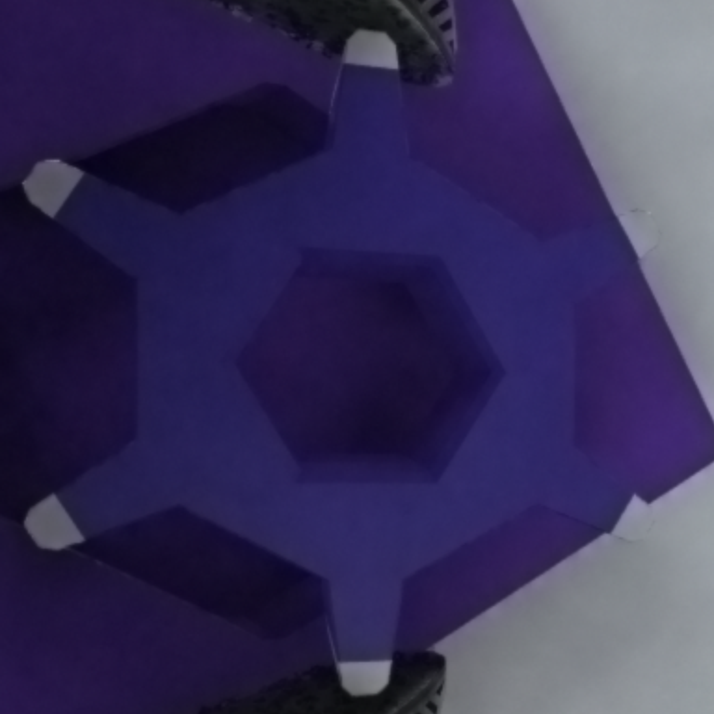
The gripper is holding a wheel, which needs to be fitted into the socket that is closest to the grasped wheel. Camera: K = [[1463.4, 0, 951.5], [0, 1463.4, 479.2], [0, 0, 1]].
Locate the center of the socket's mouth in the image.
(273, 364)
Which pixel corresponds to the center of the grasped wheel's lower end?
(349, 367)
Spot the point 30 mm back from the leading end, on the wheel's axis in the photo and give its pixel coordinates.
(364, 367)
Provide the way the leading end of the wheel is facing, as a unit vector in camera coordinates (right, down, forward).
[-0.42, -0.07, 0.90]
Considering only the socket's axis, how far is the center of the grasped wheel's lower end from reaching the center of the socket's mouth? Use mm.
Can't tell exactly from nearly end-on: probably 0 to 20 mm. A look from the side would settle it.
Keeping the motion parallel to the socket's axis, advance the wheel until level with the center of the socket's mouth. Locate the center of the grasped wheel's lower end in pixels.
(316, 366)
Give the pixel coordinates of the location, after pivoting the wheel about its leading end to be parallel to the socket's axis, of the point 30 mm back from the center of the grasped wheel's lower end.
(433, 369)
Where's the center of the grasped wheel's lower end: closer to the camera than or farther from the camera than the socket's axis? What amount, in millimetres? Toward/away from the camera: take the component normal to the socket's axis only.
farther, 5.6 mm
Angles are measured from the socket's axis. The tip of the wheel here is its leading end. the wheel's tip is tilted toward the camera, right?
no
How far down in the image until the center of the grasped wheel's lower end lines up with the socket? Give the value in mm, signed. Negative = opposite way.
-0.1
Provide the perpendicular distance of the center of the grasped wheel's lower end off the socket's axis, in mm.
5.6 mm
